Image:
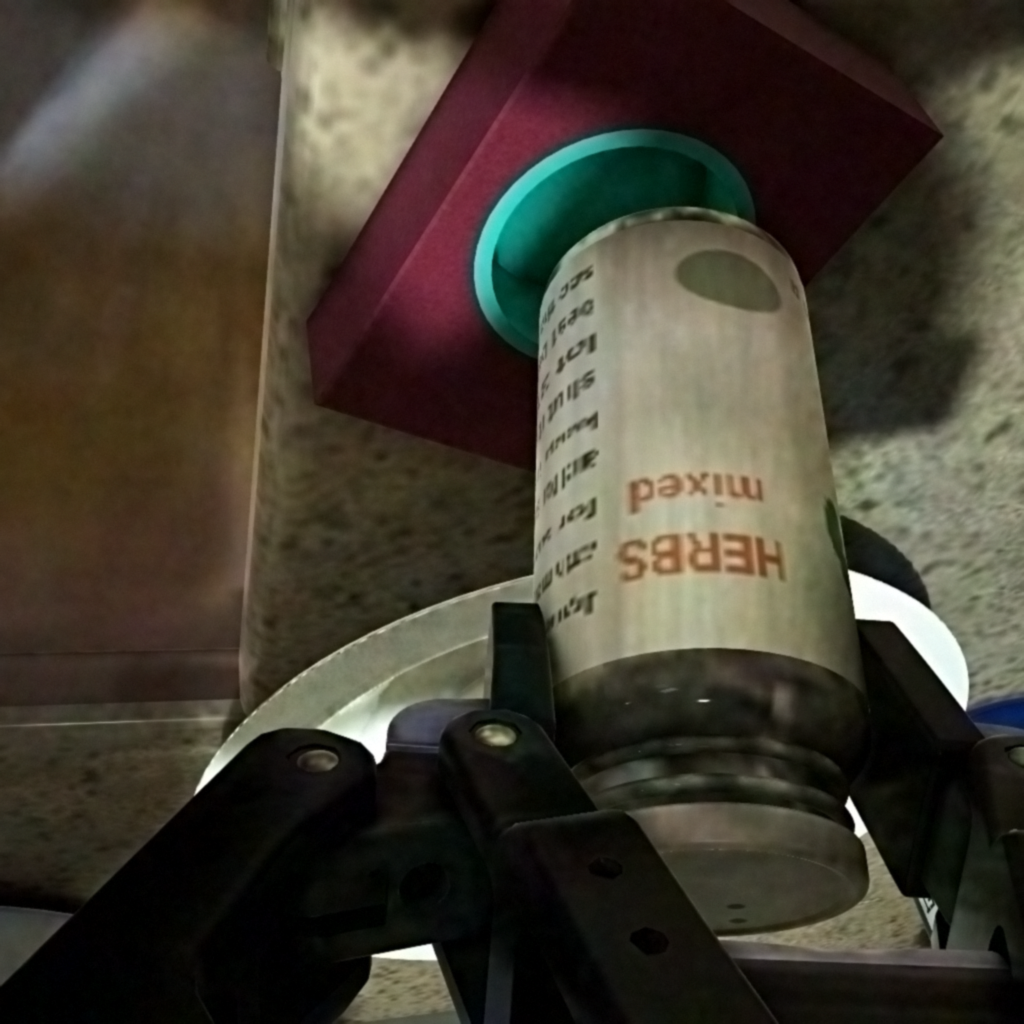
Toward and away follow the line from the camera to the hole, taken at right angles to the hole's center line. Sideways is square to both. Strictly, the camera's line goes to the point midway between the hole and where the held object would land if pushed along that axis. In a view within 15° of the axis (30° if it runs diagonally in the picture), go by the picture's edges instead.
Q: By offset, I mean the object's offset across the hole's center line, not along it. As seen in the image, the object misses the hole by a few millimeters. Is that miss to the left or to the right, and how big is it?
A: To the right, 6 mm

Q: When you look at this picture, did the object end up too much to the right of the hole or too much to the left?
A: right

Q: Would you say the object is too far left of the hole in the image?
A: No

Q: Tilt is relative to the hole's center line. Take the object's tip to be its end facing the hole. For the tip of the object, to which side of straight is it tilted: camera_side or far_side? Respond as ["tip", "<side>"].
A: ["tip", "camera_side"]

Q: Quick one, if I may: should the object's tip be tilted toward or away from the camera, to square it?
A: Away

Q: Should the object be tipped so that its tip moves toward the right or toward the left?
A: Its tip should move toward the left.

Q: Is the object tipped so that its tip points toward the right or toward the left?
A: Its tip points toward the right.

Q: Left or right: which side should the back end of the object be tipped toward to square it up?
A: Right
